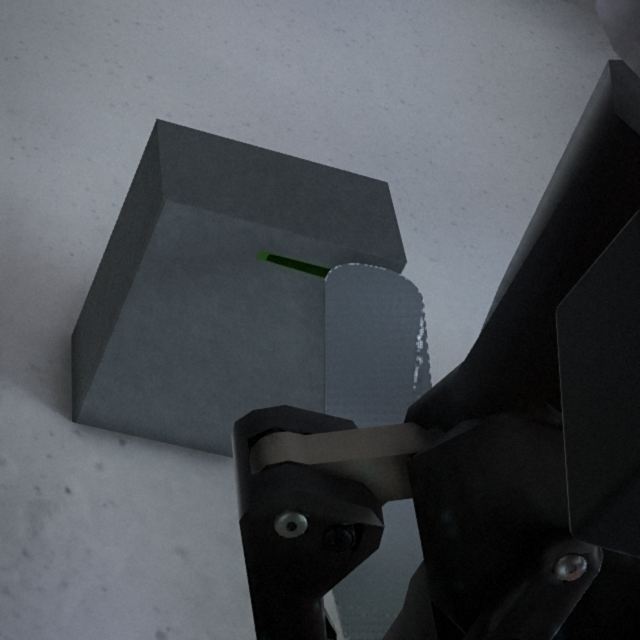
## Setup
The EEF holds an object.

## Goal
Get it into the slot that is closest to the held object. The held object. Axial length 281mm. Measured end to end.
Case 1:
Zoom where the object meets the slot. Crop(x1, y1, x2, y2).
crop(200, 170, 500, 470)
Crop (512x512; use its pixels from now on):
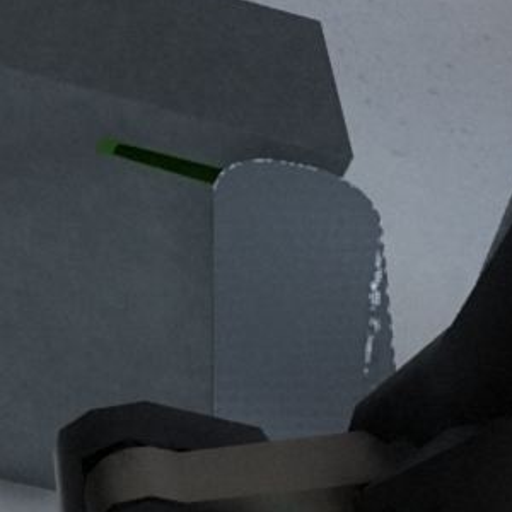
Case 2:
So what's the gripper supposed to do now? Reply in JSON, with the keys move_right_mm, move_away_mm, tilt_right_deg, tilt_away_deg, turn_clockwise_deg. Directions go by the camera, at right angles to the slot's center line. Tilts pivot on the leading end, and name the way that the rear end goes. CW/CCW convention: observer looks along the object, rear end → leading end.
{"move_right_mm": -15.7, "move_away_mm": 5.6, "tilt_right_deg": 6, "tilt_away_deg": -1, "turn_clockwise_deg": 0}
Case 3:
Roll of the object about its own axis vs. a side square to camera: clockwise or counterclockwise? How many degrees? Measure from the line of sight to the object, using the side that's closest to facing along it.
Clockwise, 18.1 deg
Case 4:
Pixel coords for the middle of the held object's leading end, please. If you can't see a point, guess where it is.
(295, 165)
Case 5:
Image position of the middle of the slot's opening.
(198, 171)
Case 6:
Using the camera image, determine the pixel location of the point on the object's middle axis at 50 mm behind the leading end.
(306, 371)
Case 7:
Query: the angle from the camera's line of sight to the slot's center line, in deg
36.8 deg
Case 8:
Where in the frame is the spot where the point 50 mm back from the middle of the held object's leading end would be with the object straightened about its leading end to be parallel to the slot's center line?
(338, 361)
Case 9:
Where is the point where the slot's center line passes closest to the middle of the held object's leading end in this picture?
(206, 211)
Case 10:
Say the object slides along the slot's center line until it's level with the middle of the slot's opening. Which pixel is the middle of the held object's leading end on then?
(286, 126)
